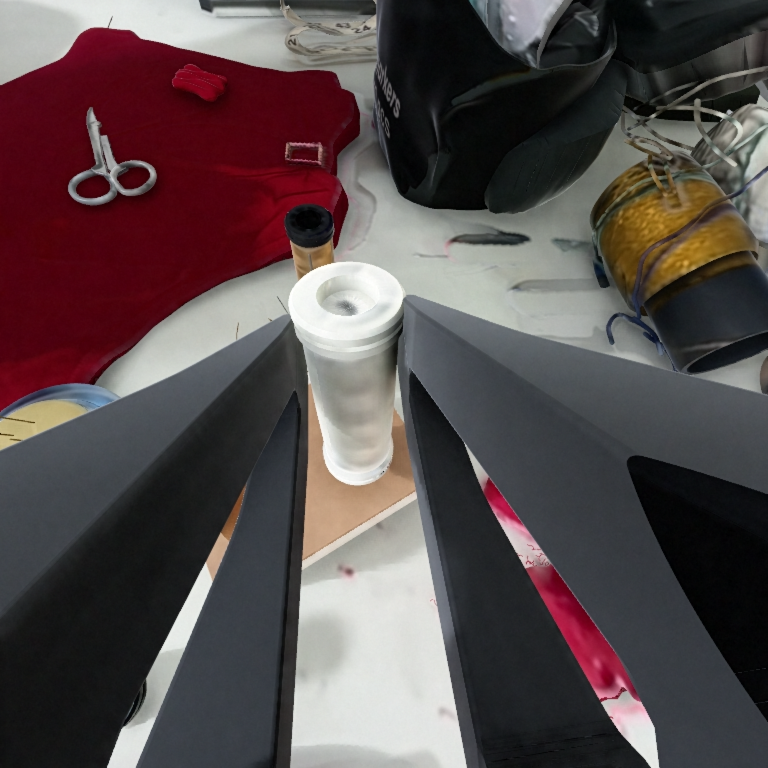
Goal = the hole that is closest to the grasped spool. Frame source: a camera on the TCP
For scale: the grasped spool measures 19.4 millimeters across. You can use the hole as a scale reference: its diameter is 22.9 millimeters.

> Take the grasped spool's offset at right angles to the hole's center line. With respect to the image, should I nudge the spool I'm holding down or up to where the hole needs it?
up

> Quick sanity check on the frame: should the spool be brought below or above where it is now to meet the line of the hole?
Above

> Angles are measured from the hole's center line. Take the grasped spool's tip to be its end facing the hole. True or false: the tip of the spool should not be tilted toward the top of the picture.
False

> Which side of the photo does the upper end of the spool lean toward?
The left.

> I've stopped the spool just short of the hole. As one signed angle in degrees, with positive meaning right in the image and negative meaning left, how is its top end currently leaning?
-2°

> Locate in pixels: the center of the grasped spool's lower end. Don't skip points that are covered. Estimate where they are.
(358, 453)

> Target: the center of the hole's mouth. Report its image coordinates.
(358, 448)

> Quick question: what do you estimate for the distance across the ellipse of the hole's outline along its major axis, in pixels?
71 px

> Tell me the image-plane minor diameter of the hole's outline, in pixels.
69 px

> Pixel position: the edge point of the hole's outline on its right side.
(393, 449)

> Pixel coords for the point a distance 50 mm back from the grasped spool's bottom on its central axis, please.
(349, 325)

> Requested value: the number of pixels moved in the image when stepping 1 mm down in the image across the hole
3.0

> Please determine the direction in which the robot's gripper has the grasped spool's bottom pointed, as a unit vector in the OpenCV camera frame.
[-0.02, 0.61, 0.79]

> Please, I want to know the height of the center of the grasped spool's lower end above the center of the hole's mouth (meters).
0.0130 m

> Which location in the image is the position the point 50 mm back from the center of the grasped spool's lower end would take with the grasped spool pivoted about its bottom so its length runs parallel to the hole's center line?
(359, 375)

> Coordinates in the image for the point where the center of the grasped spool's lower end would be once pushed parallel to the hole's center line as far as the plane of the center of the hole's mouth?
(358, 464)
